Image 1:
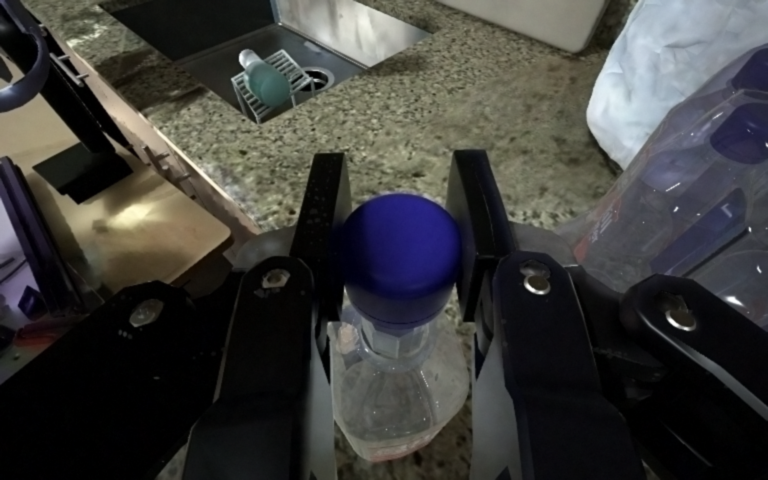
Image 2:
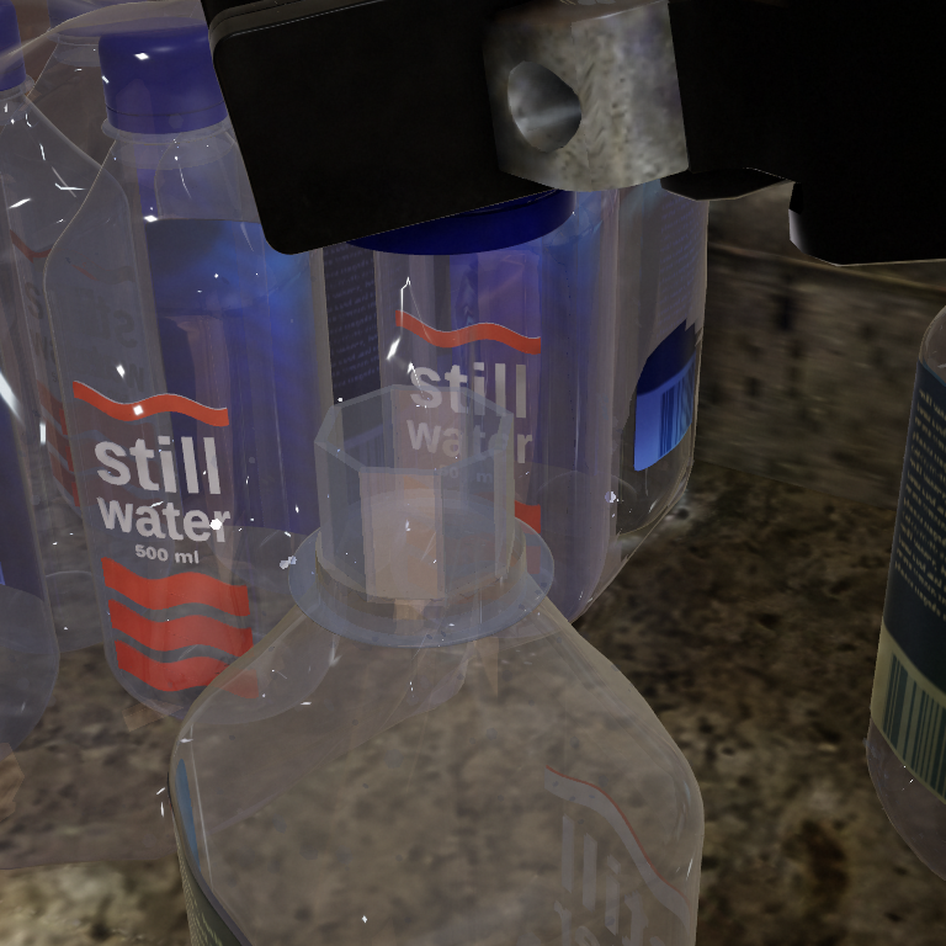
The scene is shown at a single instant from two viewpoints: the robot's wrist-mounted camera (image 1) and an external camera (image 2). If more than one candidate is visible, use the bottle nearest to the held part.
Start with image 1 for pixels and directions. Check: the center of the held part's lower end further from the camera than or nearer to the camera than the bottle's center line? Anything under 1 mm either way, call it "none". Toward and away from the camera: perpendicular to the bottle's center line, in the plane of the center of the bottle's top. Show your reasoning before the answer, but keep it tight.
Image 1: bottom at (398, 278), bottle at (396, 307)
Image 2: bottom at (440, 205), bottle at (415, 427)
Let g be the gap along the axis, d the offset away from image 1's camera, and s the offset to the right in image 1
s ≈ 0.0 mm
In image 1 it looks 7.8 mm out along the axis: 0.42 g + 0.91 d = 7.8
In image 2 it looks 23.9 mm out along the axis: 0.89 g - 0.03 d + 0.46 s = 23.9
Solving: g = 26.7 mm, d = -3.8 mm
So: Nearer
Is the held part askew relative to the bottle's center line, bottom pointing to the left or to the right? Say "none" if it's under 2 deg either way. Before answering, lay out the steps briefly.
Bottom at (398, 278)
20 mm back along its center line: (401, 235)
If it were straight, that would be at (402, 235)
The difference has a component of 1.0 px to the left
At about 4.42 px/mm, that's 1.0 / 4.42 = 0.2 mm
Its tail end leans asin(0.2 / 20) = 1° that way, so its bottom points to the right
So: none
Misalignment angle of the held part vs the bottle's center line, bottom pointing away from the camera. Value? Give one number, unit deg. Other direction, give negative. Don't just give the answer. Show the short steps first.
Bottom at (398, 278)
20 mm back along its center line: (401, 235)
If it were straight, that would be at (402, 235)
The difference has a component of 0.1 px nearer to the camera
At about 3.55 px/mm, that's 0.1 / 3.55 = 0.0 mm
Its tail end leans asin(0.0 / 20) = 0° that way
So: 0
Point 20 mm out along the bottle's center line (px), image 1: (398, 278)
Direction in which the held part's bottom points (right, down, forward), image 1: [0.01, 0.58, 0.81]
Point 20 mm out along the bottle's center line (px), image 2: (408, 267)
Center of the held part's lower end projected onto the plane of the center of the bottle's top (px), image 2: (447, 425)
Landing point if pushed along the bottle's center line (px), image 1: (395, 318)
